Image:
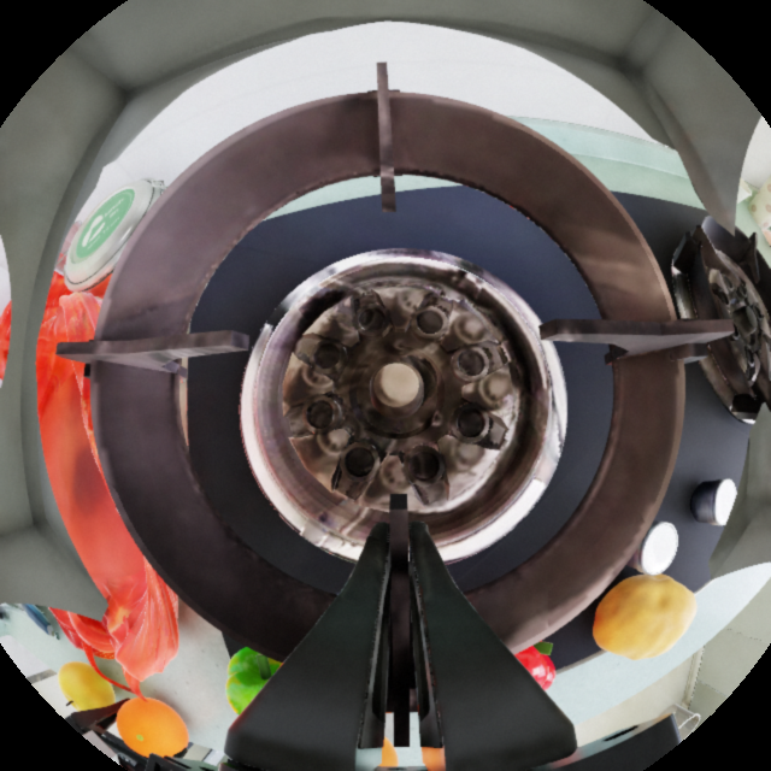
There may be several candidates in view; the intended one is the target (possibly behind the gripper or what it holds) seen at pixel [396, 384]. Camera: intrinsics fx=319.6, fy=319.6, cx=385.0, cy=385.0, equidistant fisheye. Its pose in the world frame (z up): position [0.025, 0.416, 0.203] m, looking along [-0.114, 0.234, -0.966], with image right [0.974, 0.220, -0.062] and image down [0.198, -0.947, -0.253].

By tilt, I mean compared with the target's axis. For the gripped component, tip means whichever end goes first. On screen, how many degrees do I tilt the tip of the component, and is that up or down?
6°, down
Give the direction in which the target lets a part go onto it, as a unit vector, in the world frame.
[0.00, 0.00, -1.00]
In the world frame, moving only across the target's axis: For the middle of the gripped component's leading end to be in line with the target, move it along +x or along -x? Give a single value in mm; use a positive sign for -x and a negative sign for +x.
2.1
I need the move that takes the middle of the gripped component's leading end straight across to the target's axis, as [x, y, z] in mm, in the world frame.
[-2.1, 4.1, 0.0]
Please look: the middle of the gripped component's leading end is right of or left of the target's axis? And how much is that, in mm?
1.1 mm right
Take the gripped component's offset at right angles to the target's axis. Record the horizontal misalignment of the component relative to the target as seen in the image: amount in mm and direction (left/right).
1.1 mm right
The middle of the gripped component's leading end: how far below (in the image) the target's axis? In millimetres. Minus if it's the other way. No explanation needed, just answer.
4.4
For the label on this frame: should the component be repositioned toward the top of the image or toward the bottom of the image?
Top
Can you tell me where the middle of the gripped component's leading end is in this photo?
(395, 365)
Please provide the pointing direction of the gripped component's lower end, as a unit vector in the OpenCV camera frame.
[0.04, 0.15, 0.99]
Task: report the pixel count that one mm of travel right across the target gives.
1.7
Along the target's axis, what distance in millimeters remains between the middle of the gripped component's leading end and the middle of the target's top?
Hard to tell when looking along the axis: probably 33 to 52 mm. A look from the side would settle it.
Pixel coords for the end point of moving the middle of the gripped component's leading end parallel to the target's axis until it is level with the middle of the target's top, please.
(398, 392)
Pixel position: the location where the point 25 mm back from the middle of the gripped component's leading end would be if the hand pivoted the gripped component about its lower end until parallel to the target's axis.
(393, 342)
